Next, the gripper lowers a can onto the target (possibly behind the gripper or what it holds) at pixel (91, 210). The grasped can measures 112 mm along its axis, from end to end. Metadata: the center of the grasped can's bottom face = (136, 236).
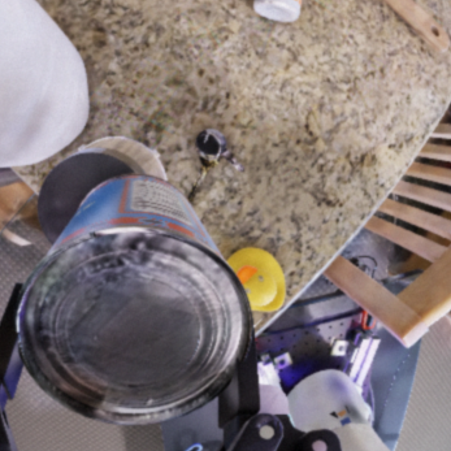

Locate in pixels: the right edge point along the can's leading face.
(199, 236)
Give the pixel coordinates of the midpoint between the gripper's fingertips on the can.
(135, 301)
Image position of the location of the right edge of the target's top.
(149, 211)
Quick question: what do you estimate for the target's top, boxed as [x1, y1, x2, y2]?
[36, 152, 148, 265]
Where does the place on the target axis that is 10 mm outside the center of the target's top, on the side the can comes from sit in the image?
(88, 212)
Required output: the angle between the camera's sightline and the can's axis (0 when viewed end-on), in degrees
17
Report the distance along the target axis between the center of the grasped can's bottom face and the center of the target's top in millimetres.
Can't tell exactly from nearly end-on: roughly 6 to 30 mm. A side view would help.
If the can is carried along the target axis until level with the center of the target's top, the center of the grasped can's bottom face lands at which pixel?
(137, 231)
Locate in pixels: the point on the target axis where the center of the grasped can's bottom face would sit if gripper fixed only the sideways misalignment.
(87, 213)
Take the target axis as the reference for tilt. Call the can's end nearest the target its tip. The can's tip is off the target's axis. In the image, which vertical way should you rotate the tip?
Down
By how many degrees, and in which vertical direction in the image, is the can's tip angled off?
4° up
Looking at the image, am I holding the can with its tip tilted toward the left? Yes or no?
Yes
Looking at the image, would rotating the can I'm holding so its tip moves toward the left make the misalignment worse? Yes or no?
Yes
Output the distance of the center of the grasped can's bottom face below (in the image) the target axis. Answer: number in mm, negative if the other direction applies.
13
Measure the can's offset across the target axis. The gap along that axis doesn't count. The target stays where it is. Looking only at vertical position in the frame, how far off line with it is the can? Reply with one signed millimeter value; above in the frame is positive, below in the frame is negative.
-13 mm
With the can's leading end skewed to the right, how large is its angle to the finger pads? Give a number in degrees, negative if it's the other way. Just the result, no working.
-1
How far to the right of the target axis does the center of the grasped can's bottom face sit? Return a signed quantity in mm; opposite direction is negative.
29
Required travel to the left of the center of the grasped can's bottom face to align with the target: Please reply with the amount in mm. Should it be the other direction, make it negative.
29
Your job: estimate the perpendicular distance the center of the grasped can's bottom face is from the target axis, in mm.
32
